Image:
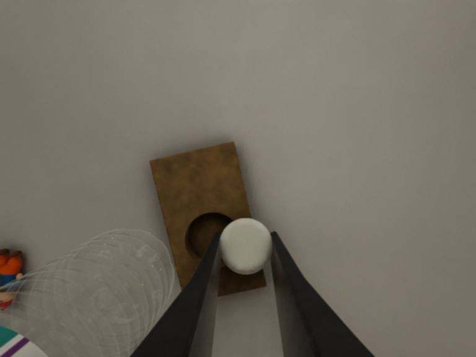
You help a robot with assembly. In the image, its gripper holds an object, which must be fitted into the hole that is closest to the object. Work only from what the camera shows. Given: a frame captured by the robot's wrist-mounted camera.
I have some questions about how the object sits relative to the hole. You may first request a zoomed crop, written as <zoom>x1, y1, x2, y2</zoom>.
<zoom>120, 130, 330, 340</zoom>
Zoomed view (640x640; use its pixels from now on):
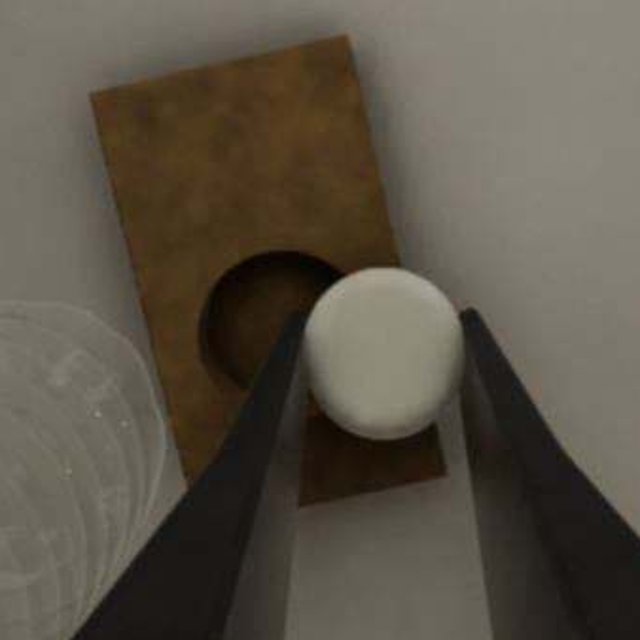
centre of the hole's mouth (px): [284, 336]
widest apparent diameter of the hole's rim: 174 px
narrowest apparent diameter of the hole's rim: 168 px
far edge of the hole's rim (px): [271, 419]
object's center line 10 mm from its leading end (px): [384, 348]
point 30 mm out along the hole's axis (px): [259, 403]
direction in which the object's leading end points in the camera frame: [0.01, 0.40, 0.92]
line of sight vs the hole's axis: 20°
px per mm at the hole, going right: 5.1
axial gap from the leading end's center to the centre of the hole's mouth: 9 mm
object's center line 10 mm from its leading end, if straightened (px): [384, 376]
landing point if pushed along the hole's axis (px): [382, 338]
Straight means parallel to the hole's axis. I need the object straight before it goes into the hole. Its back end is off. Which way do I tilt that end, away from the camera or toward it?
Away from the camera.
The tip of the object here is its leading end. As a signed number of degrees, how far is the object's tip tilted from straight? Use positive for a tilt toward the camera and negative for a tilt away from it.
-27°
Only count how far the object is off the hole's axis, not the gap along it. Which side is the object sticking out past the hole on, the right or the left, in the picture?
right
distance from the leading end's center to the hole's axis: 19 mm
